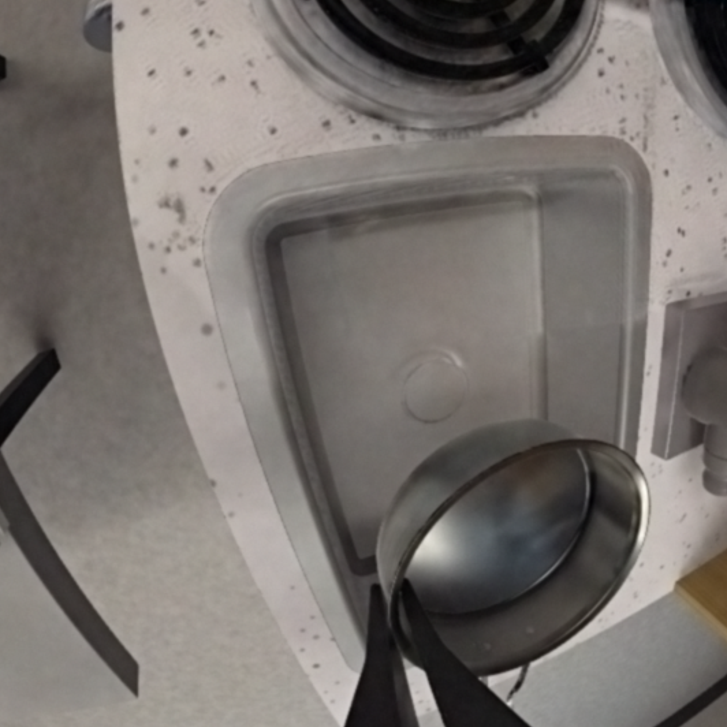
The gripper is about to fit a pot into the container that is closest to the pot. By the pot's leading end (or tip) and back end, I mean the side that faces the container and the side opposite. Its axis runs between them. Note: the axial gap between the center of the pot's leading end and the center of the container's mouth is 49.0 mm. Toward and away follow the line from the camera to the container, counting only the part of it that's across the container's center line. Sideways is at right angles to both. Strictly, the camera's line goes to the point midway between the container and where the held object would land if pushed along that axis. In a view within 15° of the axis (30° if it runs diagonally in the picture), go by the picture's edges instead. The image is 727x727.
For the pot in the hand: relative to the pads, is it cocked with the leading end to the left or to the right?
left
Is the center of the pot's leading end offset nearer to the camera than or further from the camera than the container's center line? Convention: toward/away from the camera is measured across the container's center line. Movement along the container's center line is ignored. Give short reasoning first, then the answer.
Leading end at (492,527), container at (487,454)
Gap along the axis ≈ 49.0 mm
Pushed straight in, it lands at (441,460)
Its miss has a component of 25.2 px nearer to the camera
Scale that way ≈ 1.75 px/mm
Offset = 25.2 / 1.75 = 14.4 mm
=> nearer
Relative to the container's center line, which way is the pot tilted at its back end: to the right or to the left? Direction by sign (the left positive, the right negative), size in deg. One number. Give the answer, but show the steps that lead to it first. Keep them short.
Leading end at (492,527)
20 mm back along its center line: (521,560)
If it were straight, that would be at (520,561)
The difference has a component of 1.5 px to the right
At about 3.02 px/mm, that's 1.5 / 3.02 = 0.5 mm
Its back end leans asin(0.5 / 20) = 1° that way, so its leading end points to the left
=> -1
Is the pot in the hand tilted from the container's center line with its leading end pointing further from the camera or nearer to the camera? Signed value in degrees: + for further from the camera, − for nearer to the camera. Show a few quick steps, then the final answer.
If it were straight, the pot would be seen about 48° from end-on
It's seen about 47° from end-on
Its back end leans 48 - 47 = 1° nearer to the camera, so its leading end points further from the camera
=> 1
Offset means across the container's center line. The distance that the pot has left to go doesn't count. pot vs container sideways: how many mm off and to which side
17.2 mm, left
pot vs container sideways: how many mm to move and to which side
17.2 mm, right
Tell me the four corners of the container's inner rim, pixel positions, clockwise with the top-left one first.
(236,206), (634,163), (609,567), (375,668)
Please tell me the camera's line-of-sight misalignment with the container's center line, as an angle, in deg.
41
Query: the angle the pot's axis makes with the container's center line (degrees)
2
